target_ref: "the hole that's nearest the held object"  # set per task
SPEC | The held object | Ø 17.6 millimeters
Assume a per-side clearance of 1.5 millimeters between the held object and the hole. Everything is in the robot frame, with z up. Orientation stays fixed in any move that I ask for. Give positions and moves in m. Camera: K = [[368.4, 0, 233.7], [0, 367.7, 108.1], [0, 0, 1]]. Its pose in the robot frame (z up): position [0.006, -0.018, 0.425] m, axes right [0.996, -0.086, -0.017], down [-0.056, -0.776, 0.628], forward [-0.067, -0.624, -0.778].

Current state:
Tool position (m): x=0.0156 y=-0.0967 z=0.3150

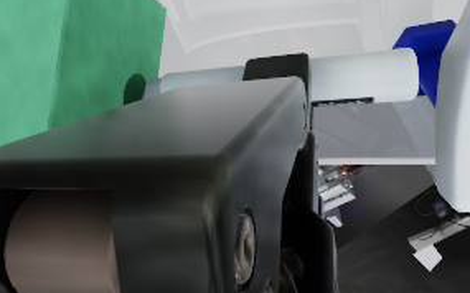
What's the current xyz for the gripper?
x=0.0156 y=-0.0967 z=0.3150
